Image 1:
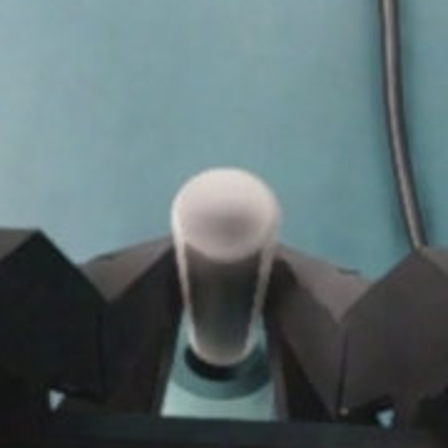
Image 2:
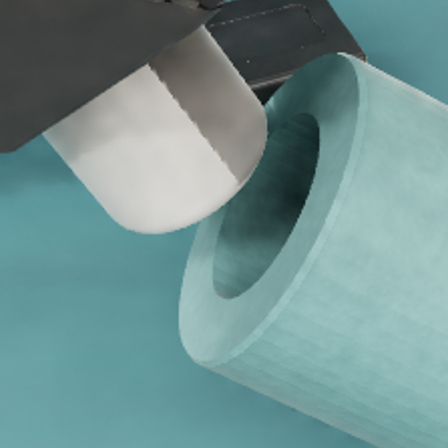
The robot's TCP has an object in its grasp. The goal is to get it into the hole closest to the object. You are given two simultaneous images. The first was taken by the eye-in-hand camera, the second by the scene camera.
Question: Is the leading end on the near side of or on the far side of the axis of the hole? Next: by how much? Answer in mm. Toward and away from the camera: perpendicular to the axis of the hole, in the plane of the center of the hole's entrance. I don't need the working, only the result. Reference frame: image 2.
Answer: 0 mm
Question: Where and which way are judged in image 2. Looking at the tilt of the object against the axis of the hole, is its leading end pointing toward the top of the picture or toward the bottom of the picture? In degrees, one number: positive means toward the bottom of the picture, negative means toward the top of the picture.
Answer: 22
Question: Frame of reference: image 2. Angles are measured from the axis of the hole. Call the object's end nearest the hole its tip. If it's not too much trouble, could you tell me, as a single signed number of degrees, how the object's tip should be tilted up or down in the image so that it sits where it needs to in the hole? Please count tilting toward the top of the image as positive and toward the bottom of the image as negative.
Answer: +22°
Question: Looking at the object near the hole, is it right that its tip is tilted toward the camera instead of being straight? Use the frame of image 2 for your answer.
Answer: No
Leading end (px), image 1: (222, 335)
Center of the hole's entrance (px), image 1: (219, 355)
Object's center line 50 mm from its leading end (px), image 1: (228, 238)
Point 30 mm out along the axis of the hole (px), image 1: (225, 259)
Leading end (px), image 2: (195, 171)
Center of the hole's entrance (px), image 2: (264, 205)
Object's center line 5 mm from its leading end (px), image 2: (164, 132)
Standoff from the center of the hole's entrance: 7 mm
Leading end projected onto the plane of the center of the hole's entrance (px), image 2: (262, 205)
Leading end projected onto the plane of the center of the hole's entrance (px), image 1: (220, 355)
